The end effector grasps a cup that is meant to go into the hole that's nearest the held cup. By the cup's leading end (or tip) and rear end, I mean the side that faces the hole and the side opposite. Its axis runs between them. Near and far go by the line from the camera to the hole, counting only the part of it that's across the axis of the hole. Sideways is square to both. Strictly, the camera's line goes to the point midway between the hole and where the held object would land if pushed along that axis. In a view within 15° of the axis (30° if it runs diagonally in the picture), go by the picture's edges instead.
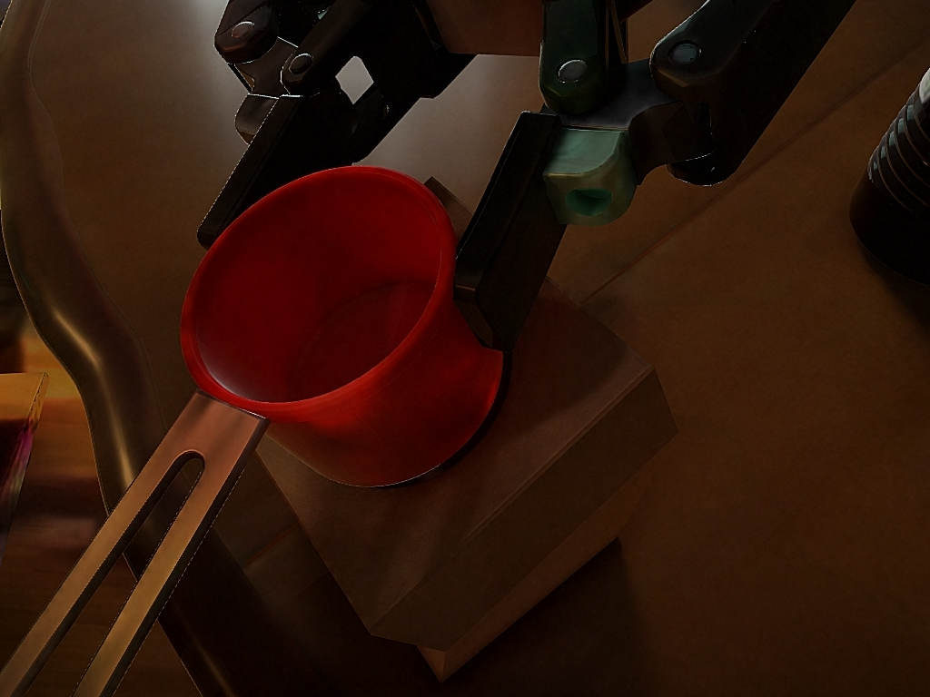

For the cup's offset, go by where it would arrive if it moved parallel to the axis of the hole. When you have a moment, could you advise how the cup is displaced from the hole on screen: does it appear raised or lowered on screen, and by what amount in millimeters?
Lowered, 2 mm
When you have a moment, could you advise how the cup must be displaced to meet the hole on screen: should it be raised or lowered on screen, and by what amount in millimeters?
Raised, 2 mm
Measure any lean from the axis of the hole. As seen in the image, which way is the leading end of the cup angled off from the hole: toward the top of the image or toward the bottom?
bottom
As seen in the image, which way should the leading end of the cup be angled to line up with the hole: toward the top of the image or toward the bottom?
top
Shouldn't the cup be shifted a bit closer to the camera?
No
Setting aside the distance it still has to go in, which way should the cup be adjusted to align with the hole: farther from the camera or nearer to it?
Farther
